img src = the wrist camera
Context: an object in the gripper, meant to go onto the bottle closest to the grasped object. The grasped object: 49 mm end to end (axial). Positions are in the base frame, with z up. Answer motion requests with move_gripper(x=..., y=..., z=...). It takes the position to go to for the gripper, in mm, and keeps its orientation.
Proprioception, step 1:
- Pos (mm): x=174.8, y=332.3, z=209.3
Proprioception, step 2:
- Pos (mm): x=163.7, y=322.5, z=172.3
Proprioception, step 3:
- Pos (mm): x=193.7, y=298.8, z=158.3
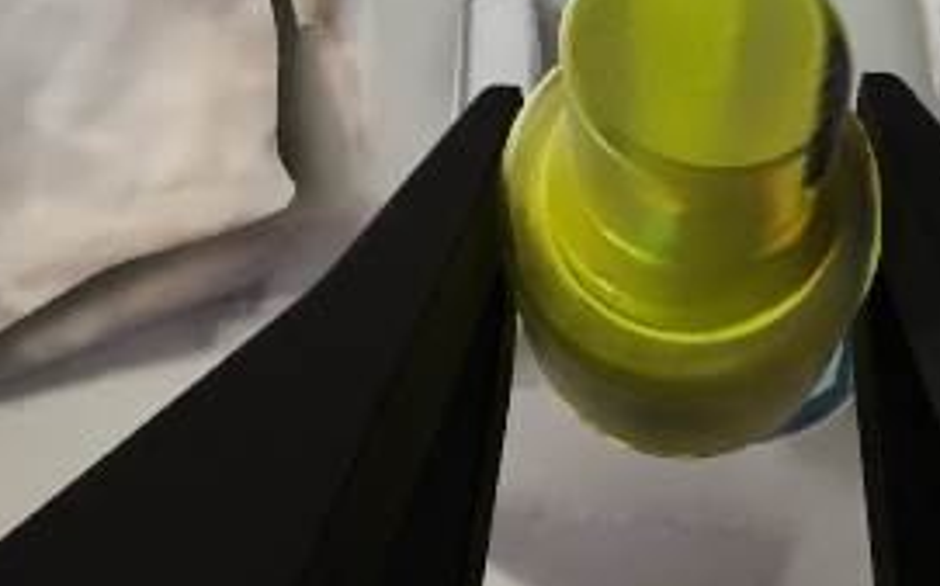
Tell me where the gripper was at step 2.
x=163.7, y=322.5, z=172.3
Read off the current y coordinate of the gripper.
298.8 mm
